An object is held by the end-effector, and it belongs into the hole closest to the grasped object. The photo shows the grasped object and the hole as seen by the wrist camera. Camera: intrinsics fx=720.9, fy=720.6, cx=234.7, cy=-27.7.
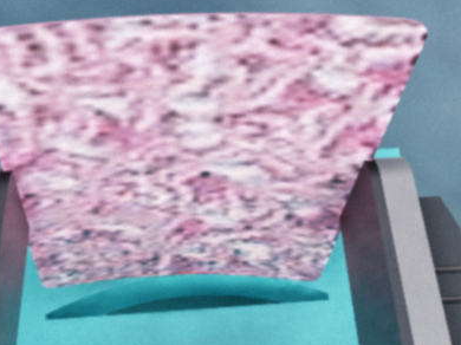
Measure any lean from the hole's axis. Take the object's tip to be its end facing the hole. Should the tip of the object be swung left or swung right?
It should be swung right.

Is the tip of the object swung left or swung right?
It's swung left.
